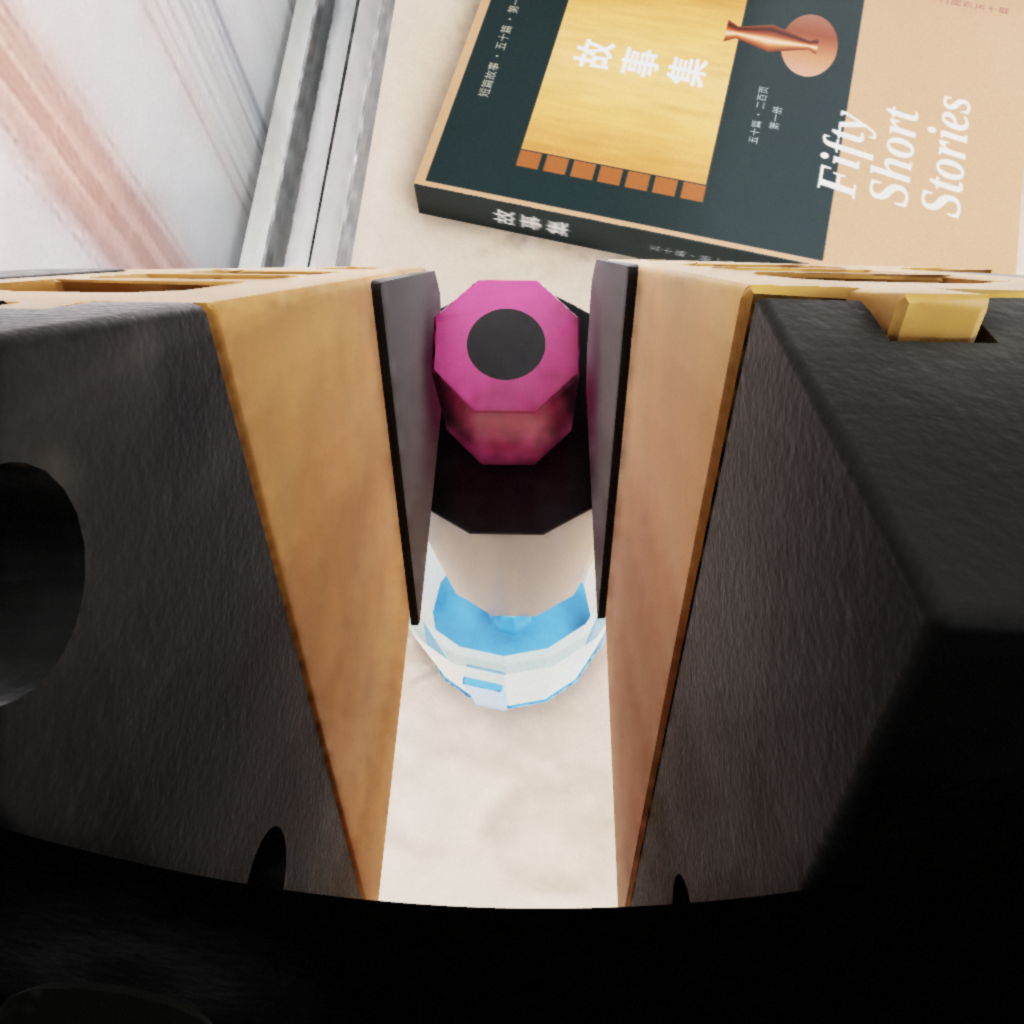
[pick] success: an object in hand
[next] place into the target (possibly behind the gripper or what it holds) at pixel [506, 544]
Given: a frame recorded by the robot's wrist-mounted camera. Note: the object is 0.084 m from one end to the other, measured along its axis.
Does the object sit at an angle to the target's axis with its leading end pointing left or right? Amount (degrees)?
0°
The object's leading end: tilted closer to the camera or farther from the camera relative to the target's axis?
farther
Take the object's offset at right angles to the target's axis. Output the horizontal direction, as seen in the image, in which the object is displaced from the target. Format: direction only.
right
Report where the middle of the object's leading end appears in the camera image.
(515, 537)
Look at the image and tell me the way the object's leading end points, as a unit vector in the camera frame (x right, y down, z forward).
[0.02, 0.27, 0.96]
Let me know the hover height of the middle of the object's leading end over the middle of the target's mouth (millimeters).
3.2 mm
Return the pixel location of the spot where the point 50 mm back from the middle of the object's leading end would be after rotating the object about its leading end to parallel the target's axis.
(511, 436)
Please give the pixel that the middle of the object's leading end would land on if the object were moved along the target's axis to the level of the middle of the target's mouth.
(515, 542)
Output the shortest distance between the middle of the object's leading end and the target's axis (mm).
2.1 mm
